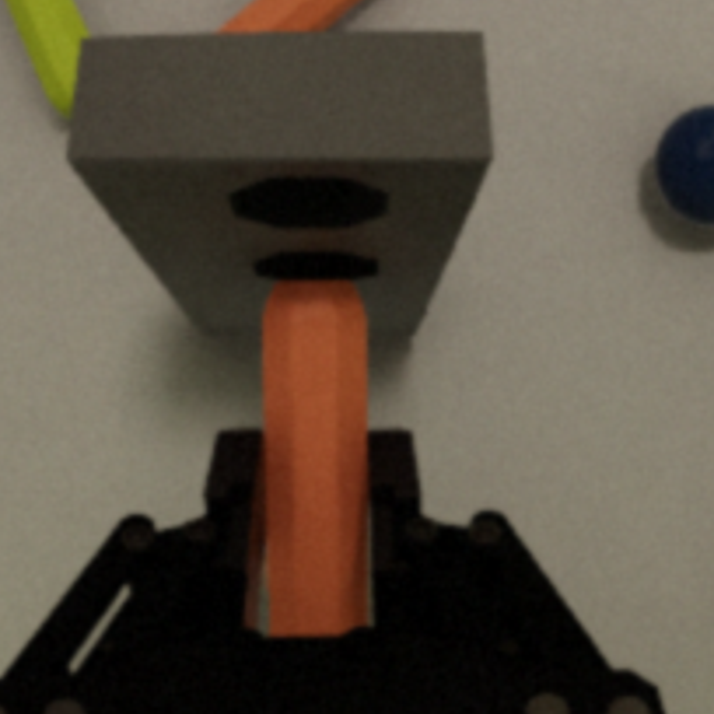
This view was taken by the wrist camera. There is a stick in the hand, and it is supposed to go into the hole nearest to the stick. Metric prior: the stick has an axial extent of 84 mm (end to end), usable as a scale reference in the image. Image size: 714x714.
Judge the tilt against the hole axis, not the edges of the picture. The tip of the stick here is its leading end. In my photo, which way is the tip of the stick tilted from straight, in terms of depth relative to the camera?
Toward the camera
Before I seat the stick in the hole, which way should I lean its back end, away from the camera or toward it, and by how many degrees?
Toward the camera, by 14 degrees.
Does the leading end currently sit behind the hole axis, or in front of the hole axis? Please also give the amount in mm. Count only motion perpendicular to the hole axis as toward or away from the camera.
Hard to tell from this view: probably between 5.0 mm in front and 6.0 mm behind. I'd look again from closer, or from another side.
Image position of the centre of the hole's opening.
(315, 268)
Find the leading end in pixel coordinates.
(314, 280)
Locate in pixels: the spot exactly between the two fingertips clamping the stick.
(317, 454)
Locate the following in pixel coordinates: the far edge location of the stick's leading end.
(313, 280)
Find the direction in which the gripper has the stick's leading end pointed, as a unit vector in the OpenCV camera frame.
[-0.01, -1.00, 0.09]
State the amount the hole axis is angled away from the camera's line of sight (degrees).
75
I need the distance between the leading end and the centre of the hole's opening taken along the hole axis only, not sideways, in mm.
2.9
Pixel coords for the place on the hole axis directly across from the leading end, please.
(315, 283)
